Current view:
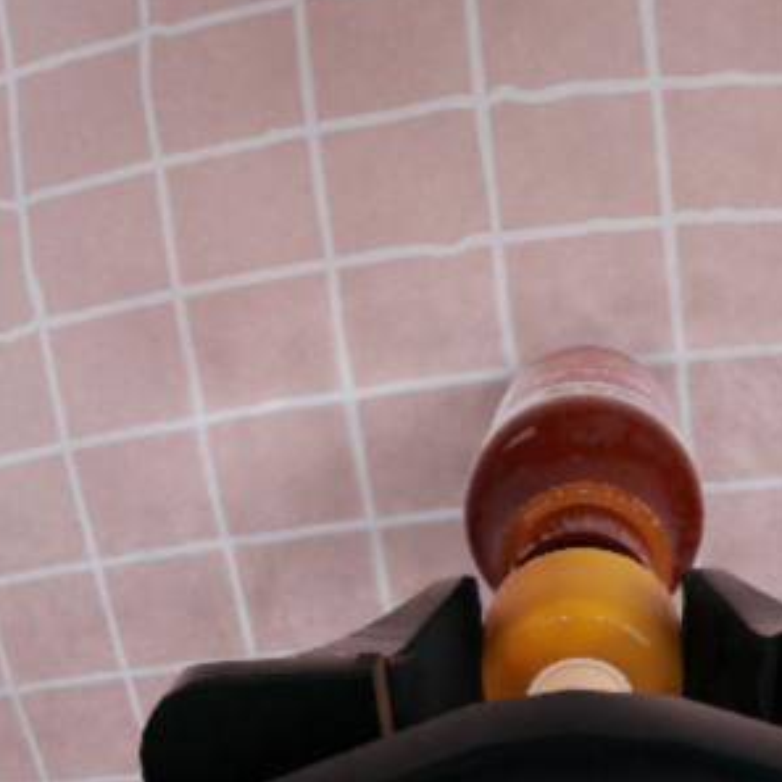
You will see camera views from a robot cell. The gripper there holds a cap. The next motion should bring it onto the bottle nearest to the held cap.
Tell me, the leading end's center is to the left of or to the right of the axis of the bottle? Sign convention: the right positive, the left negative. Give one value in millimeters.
0

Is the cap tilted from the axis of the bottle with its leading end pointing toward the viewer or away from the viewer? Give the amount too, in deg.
3.3° toward

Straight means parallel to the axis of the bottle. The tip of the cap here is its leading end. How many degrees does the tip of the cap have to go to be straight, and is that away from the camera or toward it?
3.3°, away from the camera

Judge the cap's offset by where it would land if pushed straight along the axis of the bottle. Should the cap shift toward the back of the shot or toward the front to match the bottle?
Toward the front

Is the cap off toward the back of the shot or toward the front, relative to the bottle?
Toward the back
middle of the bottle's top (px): (581, 603)
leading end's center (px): (581, 640)
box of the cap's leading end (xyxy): [482, 546, 681, 726]
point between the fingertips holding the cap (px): (581, 641)
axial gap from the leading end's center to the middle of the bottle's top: 4 mm
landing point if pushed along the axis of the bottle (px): (582, 629)
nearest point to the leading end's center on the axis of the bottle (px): (581, 613)
